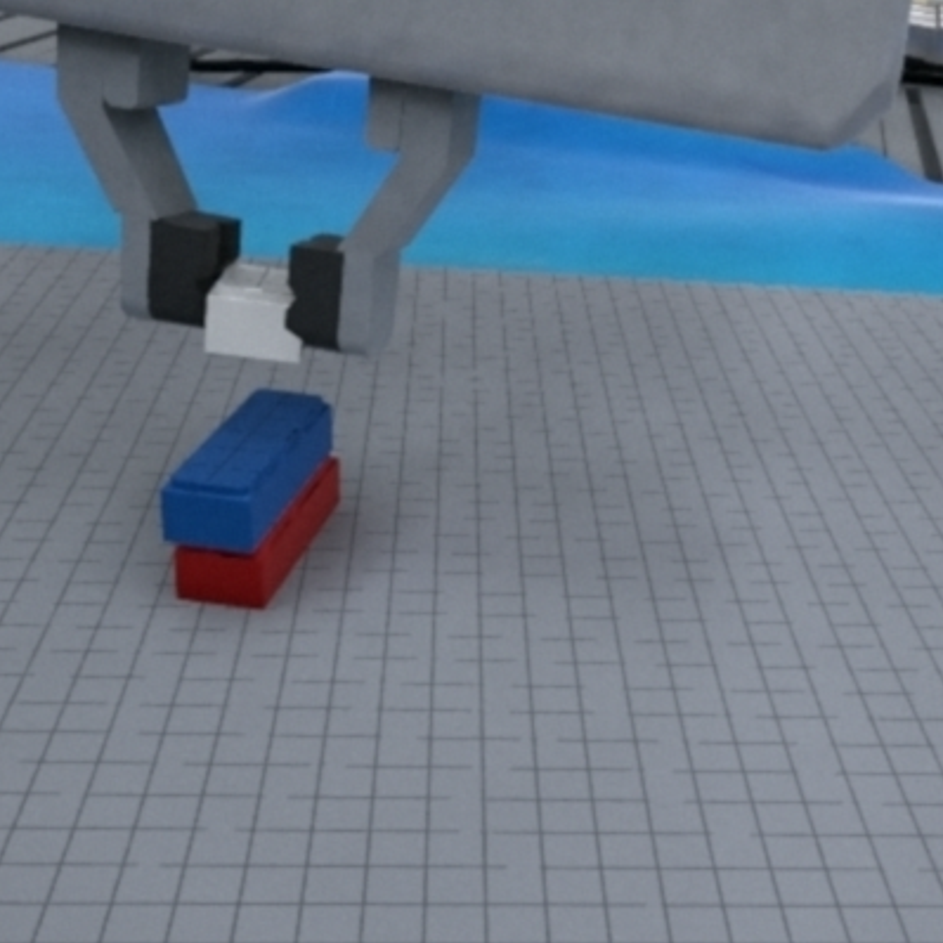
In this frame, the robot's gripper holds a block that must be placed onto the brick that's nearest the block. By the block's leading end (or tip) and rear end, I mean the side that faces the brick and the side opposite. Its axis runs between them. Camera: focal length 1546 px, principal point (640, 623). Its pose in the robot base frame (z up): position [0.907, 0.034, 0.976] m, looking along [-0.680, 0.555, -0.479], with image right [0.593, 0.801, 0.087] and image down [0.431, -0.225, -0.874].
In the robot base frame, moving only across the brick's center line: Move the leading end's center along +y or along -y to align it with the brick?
-y
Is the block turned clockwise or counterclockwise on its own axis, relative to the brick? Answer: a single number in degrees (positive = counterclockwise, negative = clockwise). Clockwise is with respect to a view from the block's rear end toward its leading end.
13
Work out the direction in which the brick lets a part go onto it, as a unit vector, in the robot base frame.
[0.00, 0.00, -1.00]
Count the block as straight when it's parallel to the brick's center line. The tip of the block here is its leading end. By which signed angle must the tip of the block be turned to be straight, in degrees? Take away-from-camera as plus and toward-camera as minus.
+6°
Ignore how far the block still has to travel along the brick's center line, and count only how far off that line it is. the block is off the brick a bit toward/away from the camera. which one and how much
away, 2.6 mm
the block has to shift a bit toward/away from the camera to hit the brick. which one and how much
toward, 2.6 mm
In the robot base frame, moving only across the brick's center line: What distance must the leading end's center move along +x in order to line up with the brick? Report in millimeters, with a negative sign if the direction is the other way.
1.7
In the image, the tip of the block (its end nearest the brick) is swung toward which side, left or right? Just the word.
left
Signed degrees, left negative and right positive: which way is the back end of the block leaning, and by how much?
+5°
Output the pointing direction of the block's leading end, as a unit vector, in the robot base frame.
[0.06, -0.13, -0.99]
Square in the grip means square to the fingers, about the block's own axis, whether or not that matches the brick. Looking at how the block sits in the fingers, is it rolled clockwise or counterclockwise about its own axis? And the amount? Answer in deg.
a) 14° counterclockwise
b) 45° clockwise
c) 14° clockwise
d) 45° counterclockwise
a
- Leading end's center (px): (259, 342)
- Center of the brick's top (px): (251, 433)
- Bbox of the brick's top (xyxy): [165, 385, 326, 487]
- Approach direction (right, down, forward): [-0.09, 0.87, 0.48]
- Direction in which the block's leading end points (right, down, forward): [-0.15, 0.92, 0.36]
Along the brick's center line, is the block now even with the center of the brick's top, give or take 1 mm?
No
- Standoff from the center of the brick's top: 16.0 mm
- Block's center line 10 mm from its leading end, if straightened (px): (257, 287)
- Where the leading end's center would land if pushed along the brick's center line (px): (261, 427)
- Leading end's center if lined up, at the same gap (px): (248, 347)
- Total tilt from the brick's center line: 8°
